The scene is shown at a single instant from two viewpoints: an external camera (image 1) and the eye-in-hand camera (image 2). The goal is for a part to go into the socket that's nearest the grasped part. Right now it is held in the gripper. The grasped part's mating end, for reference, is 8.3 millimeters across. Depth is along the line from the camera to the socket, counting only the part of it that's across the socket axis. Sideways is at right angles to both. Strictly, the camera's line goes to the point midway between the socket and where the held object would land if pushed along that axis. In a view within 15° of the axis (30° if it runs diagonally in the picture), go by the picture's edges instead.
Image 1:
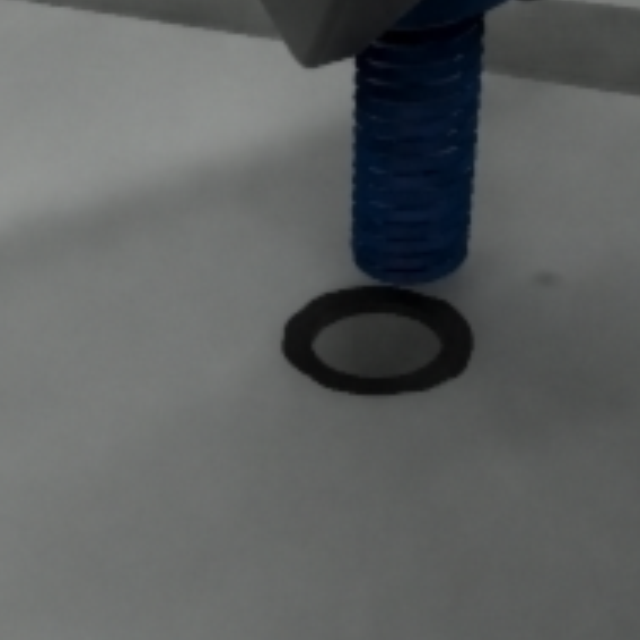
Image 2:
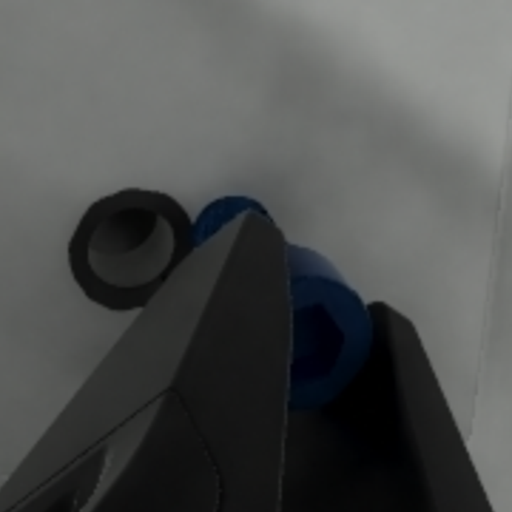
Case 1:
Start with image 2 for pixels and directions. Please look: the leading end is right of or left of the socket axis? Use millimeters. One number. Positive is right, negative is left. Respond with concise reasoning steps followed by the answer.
Leading end at (231, 231), socket at (132, 249)
Gap along the axis ≈ 0.5 mm
Pushed straight in, it lands at (230, 229)
Its miss has a component of 95.4 px right
Scale that way ≈ 10.04 px/mm
Offset = 95.4 / 10.04 = 9.5 mm
Answer: 9.5
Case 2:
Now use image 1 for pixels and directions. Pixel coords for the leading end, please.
(408, 253)
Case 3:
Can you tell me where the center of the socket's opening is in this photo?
(376, 338)
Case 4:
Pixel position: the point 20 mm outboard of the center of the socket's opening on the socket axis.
(383, 67)
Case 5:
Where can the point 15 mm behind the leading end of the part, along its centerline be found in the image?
(416, 59)
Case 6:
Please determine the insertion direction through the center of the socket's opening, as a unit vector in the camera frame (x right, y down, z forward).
[0.14, 0.75, 0.65]
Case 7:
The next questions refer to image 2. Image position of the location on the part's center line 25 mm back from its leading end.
(295, 329)
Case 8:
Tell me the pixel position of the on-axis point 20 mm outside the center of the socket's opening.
(170, 328)
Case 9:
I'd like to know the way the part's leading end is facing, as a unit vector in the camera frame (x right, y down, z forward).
[-0.32, -0.26, 0.91]
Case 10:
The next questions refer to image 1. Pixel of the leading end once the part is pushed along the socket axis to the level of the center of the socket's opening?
(408, 259)
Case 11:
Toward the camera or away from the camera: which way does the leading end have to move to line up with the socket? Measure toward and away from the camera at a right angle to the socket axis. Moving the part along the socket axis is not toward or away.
Toward
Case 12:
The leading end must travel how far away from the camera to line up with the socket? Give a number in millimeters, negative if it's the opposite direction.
-9.9
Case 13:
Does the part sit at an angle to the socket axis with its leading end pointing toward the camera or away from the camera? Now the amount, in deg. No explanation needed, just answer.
0°
